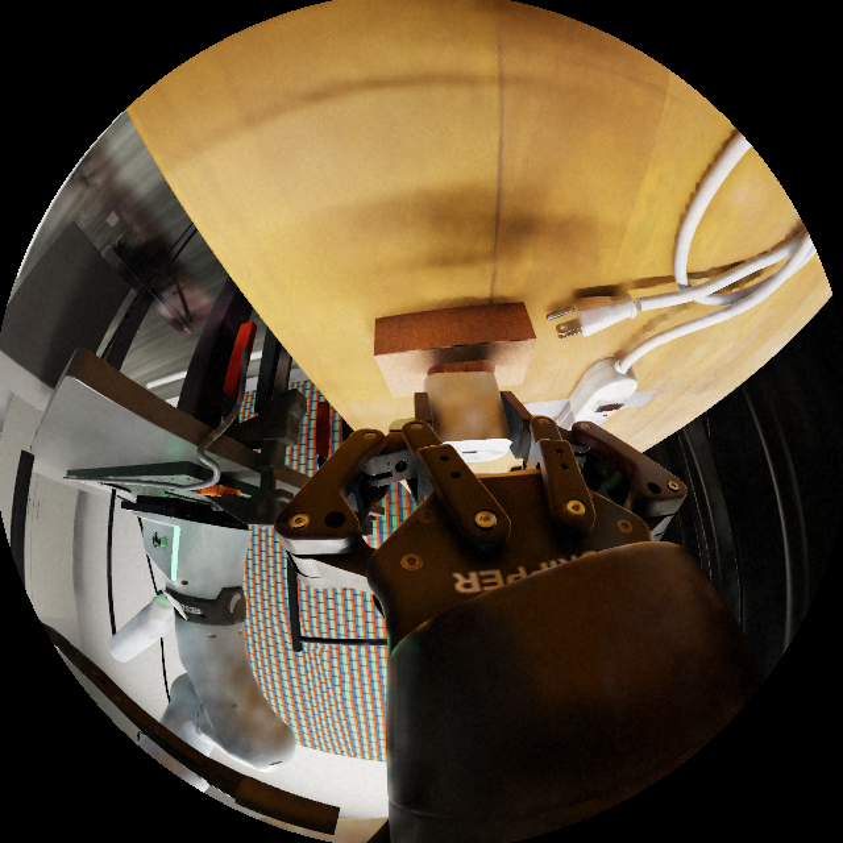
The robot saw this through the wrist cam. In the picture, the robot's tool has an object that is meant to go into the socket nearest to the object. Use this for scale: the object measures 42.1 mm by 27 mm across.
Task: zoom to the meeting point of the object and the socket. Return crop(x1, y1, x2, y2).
crop(350, 300, 530, 480)
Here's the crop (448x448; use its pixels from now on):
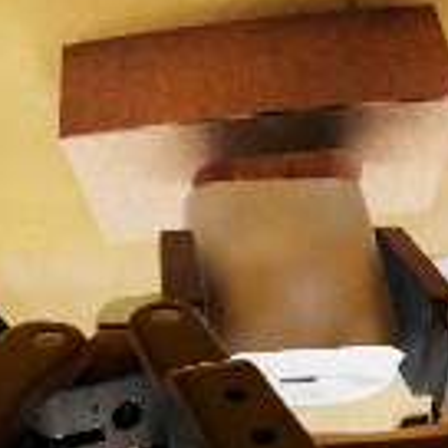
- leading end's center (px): (263, 164)
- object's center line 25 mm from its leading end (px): (277, 248)
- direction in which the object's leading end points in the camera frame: [-0.07, -0.86, 0.51]
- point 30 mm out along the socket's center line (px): (293, 291)
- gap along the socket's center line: 0.2 mm
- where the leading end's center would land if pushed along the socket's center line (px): (263, 163)

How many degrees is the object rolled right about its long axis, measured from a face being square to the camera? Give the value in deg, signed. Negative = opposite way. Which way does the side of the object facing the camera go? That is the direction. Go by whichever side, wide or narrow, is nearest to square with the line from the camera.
13

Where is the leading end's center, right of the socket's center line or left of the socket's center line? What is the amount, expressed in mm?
2.9 mm left

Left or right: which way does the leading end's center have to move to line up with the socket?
right

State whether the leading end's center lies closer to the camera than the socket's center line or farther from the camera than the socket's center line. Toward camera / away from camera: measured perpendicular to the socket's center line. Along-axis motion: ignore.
closer

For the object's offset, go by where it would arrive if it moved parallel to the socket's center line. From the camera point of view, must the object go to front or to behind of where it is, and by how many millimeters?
To behind, 11.2 mm

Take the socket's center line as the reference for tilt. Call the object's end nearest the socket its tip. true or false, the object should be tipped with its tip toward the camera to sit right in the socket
true

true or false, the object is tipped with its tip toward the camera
false

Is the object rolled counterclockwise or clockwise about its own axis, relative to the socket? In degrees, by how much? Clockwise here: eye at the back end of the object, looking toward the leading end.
9 degrees clockwise
